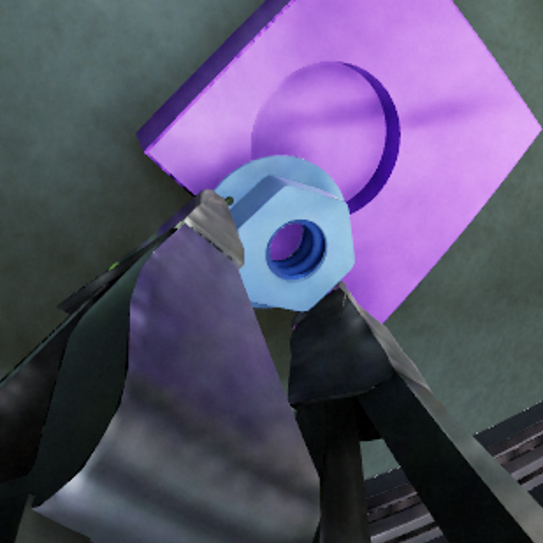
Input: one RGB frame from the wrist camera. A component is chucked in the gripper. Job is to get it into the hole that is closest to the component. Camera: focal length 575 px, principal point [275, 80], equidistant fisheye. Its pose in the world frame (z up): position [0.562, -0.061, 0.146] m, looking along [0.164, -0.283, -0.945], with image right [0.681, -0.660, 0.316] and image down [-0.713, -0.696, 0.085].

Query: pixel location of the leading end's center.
[274, 232]

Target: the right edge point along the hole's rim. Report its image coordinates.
[400, 137]

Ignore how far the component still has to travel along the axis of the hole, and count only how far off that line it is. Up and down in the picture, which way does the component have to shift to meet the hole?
Up

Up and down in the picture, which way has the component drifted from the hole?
Down

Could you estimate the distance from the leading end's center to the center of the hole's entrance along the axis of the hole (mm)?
12.4

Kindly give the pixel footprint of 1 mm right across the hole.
3.9

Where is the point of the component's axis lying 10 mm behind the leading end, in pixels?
[292, 247]

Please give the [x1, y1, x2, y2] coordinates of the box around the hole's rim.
[250, 61, 400, 221]

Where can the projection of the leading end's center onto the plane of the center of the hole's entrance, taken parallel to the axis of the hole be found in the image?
[257, 215]

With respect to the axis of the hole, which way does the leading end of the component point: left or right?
left

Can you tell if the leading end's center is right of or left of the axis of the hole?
left

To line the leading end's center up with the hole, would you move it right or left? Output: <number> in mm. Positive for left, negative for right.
-17.9

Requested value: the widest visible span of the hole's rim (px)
163

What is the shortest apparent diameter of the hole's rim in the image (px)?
146

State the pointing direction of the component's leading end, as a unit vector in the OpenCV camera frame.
[-0.36, -0.05, 0.93]

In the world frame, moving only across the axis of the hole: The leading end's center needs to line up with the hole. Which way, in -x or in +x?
+x

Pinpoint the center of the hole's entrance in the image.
[329, 143]

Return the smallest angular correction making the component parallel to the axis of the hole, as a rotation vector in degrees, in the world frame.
[0, -3, 0]

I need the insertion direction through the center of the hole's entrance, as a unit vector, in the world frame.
[0.00, 0.00, -1.00]

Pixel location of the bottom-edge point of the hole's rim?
[328, 221]

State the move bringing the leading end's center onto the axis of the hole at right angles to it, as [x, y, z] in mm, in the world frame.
[23.9, -1.1, 0.0]

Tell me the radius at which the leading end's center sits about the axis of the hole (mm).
23.9
